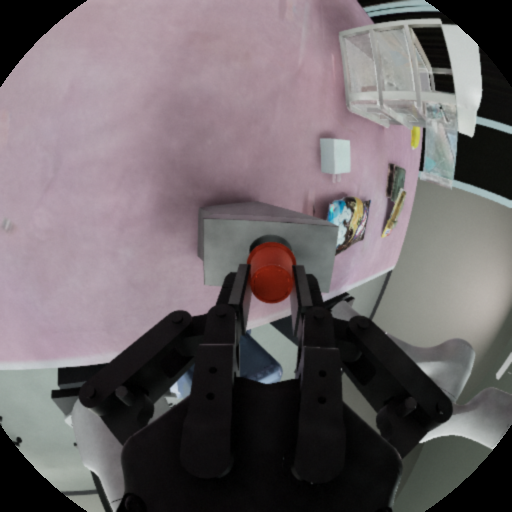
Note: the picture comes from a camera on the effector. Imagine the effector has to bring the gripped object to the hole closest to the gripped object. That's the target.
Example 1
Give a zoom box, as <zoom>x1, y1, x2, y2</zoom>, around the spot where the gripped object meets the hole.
<zoom>220, 220, 320, 320</zoom>
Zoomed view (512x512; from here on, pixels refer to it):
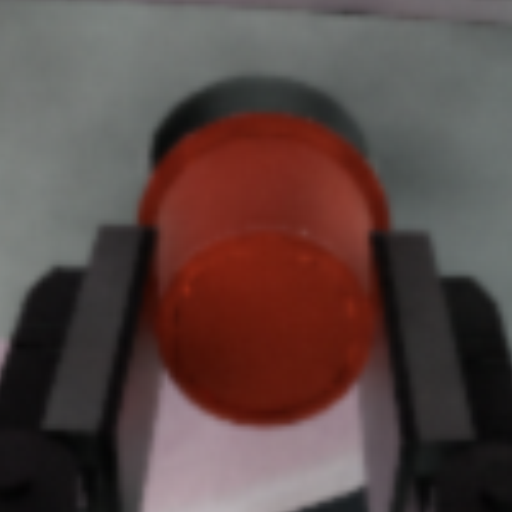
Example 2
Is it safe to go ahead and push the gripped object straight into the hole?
Yes. It's lined up and straight, so slide it straight in.
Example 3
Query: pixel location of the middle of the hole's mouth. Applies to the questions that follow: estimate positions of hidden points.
[258, 193]
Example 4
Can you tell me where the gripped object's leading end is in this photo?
[263, 233]
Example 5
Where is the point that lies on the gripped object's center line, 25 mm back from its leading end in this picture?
[264, 320]
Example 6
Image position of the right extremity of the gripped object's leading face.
[389, 231]
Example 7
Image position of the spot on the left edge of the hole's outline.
[138, 195]
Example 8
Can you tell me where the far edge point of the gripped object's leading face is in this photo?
[265, 347]
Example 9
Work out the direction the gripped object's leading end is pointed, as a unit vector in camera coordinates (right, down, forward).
[0.07, -0.31, 0.95]
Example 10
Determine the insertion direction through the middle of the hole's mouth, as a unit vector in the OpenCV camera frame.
[0.06, -0.28, 0.96]
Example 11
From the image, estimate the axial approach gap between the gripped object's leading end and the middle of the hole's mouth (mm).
15.9 mm
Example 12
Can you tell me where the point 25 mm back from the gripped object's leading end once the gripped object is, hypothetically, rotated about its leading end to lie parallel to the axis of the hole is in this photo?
[265, 314]
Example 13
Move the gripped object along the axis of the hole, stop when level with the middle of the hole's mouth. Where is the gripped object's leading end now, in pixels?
[262, 195]
